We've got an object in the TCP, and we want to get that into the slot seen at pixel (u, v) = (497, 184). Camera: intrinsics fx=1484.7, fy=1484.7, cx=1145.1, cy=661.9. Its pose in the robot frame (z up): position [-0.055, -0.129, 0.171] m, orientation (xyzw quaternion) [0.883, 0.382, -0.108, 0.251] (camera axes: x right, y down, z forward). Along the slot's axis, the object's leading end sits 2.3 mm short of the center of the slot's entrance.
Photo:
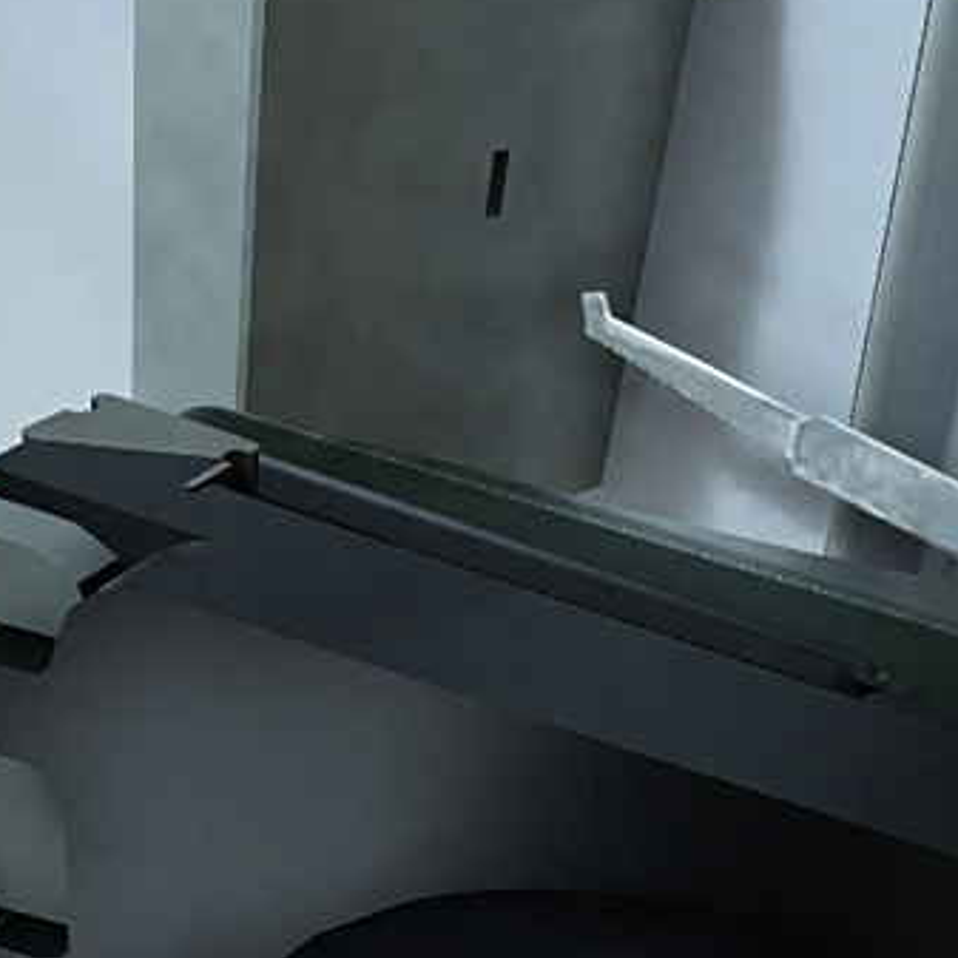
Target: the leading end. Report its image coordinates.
(583, 308)
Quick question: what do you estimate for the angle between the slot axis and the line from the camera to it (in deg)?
52 degrees
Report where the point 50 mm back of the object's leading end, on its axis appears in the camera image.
(899, 472)
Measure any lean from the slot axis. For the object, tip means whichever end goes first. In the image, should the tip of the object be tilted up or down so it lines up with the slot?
up
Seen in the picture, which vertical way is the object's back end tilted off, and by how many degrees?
Up, 2°
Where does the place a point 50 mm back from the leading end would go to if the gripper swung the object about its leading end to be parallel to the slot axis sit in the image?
(891, 483)
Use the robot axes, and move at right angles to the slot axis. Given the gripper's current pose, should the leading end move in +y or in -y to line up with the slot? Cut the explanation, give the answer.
+y
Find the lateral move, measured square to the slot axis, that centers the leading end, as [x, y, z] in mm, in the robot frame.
[-6.0, 16.7, 16.0]
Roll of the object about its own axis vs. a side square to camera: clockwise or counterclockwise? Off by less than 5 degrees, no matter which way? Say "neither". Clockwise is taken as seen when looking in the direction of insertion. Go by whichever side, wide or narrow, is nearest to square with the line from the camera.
counterclockwise
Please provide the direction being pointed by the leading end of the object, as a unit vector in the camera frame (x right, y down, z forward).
[-0.87, -0.46, 0.17]
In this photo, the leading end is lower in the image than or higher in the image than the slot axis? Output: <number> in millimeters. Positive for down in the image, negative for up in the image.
8
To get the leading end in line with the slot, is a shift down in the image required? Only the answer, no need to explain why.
no
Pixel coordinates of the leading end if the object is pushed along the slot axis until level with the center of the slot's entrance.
(569, 300)
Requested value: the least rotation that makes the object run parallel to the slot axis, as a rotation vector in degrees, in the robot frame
[0, -1, -1]
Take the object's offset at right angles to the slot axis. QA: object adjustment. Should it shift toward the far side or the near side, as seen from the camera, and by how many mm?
Near side, 22 mm
